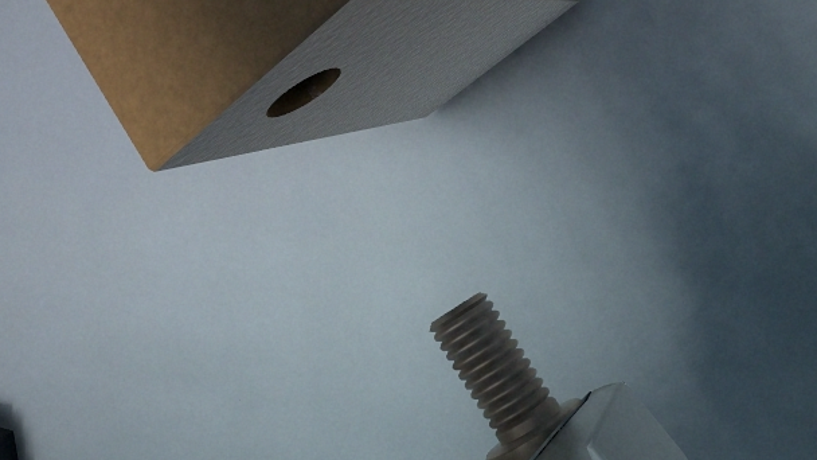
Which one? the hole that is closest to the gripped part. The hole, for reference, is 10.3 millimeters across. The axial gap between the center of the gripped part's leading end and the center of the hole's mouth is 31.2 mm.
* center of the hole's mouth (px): (303, 93)
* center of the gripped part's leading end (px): (455, 307)
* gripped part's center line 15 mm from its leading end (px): (526, 419)
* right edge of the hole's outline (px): (340, 69)
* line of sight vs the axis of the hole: 75 deg
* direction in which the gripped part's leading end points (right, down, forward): [-0.54, -0.84, 0.09]
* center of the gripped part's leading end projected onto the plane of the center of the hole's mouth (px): (313, 80)
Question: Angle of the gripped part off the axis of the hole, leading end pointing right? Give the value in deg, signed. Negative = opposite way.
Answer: -1
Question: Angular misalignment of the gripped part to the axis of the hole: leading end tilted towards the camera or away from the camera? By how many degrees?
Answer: away, 1 deg
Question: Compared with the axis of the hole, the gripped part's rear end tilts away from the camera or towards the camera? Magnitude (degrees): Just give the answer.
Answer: towards, 1 deg
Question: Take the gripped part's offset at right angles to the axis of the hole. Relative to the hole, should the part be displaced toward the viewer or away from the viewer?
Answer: Away from the viewer
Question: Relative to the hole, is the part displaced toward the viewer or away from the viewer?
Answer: Toward the viewer
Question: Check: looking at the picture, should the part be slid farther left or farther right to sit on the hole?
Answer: Farther left
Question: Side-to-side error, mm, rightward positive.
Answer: 1.7 mm
